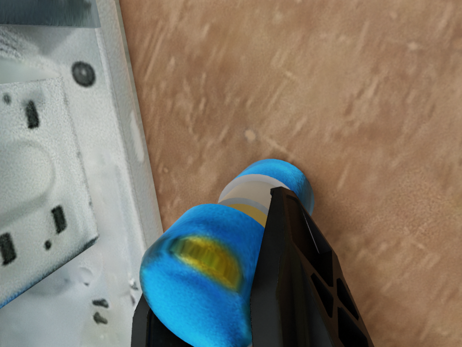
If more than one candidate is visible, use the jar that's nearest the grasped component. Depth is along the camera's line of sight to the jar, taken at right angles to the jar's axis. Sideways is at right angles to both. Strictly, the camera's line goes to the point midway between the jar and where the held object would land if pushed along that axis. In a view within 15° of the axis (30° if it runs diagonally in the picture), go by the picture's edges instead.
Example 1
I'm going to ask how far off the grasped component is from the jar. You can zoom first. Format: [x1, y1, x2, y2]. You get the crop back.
[130, 107, 370, 347]
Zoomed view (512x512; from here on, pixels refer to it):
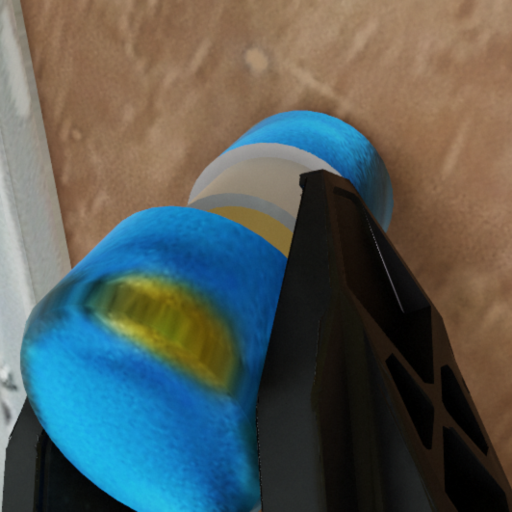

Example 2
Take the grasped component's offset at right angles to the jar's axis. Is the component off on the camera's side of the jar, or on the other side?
the camera's side

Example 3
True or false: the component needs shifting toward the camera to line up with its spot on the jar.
False

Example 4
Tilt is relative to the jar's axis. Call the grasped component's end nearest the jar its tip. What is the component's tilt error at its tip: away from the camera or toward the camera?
The tip is off by 13.8° toward the camera.

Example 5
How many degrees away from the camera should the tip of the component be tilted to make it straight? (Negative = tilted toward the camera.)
13.8°

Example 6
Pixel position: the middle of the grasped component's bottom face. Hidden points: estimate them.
(214, 317)

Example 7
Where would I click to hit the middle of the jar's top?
(241, 279)

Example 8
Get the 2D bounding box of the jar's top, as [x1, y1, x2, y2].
[157, 193, 330, 361]

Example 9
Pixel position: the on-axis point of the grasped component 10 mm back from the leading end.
(174, 369)

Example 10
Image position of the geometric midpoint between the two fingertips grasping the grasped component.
(217, 212)

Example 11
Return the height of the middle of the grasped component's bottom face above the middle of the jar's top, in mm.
20 mm

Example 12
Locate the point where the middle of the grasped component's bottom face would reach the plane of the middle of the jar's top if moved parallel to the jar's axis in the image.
(263, 252)
